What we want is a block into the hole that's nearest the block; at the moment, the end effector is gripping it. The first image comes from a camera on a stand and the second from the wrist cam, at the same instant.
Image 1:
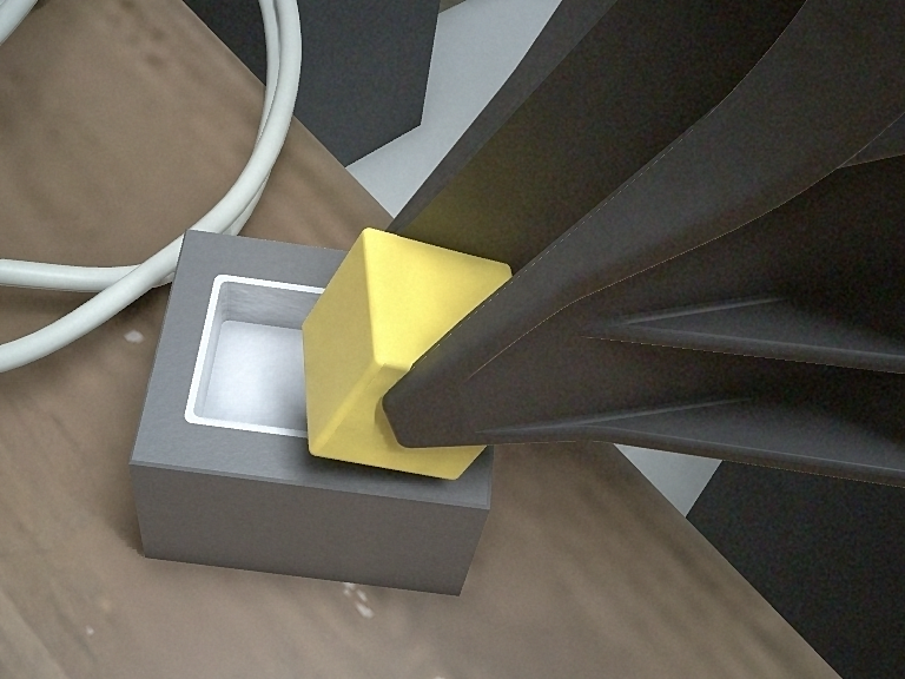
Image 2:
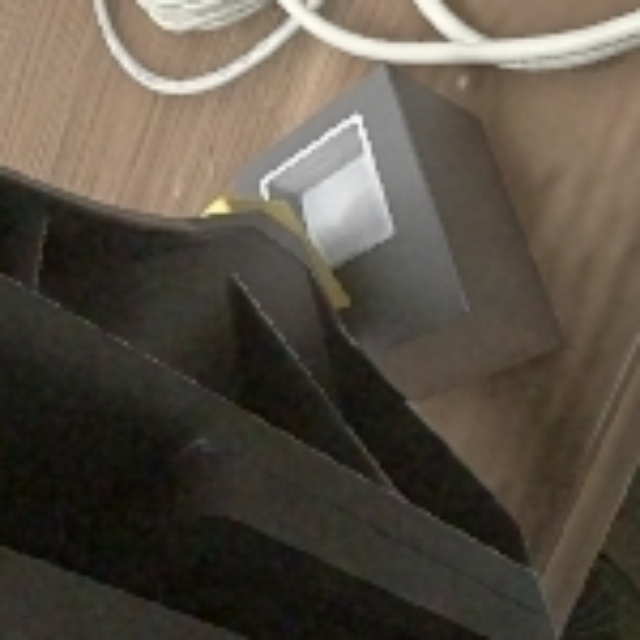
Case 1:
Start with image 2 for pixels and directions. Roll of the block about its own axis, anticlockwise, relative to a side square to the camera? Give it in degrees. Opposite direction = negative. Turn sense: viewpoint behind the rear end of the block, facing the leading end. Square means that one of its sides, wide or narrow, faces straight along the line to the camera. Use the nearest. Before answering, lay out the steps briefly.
Across its leading end, its midline runs from (242, 235) to (305, 338)
Square to the camera, that would run from (265, 224) to (281, 347)
So it's rolled about 27° anticlockwise
Answer: 27
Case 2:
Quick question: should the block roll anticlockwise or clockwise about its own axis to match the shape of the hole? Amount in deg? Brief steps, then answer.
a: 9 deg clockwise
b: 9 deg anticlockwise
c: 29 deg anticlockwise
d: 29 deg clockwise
Across its leading end, its midline runs from (242, 235) to (305, 338)
Matched to the hole, that would run from (249, 230) to (297, 342)
So it's rolled about 9° anticlockwise
Answer: a
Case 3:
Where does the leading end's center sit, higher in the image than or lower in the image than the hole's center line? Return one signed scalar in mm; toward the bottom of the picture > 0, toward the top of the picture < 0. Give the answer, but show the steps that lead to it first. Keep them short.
Leading end at (273, 285), hole at (321, 204)
Gap along the axis ≈ 7.6 mm
Pushed straight in, it lands at (298, 292)
Its miss has a component of 90.3 px toward the bottom of the picture
Scale that way ≈ 4.8 px/mm
Offset = 90.3 / 4.8 = 18.8 mm
Answer: 18.8
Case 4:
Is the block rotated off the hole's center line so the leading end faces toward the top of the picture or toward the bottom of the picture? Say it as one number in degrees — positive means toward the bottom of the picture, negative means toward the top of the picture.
-9
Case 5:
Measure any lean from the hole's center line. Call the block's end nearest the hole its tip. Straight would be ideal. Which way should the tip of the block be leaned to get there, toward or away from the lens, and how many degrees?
Toward the lens, 20°
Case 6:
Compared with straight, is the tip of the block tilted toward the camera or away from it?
The tip is tilted 20° away from the camera.
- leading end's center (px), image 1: (377, 403)
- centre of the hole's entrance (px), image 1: (288, 356)
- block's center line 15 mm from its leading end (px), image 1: (419, 347)
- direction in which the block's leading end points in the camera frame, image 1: [-0.46, 0.58, 0.67]
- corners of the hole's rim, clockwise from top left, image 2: (264, 183), (355, 119), (388, 230), (288, 288)
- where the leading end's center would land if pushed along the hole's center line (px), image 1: (373, 426)
